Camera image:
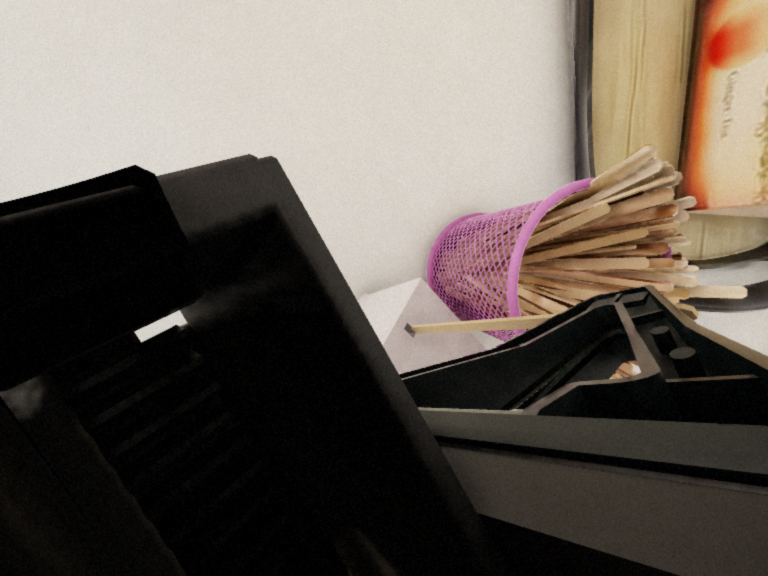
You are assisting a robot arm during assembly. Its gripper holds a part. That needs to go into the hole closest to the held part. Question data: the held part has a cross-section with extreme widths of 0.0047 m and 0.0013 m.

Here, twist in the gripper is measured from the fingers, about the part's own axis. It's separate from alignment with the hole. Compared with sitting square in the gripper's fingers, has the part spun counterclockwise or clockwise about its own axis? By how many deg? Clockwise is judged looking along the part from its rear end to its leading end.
Unclear from this view: probably between 3° clockwise and 30° counterclockwise. I'd look again from closer, or from another side.
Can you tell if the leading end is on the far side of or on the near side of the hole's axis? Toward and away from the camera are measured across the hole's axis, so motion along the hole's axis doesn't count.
Near side
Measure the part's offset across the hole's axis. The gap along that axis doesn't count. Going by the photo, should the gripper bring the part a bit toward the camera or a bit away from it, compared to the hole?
A bit away from the camera, 2.6 mm.
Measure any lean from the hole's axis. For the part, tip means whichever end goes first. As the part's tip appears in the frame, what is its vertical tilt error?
Tip tilted up
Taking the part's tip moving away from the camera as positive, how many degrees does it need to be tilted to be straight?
-11°
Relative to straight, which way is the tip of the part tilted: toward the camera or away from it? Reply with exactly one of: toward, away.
away
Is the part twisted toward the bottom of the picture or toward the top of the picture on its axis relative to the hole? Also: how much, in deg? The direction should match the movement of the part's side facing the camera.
Unclear from this view: somewhere between 19° up and 14° down. I'd look again from closer, or from another side.
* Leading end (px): (414, 329)
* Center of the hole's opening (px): (410, 330)
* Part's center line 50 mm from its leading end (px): (490, 324)
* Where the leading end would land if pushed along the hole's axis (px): (406, 330)
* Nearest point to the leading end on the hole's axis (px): (418, 329)
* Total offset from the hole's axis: 2.7 mm
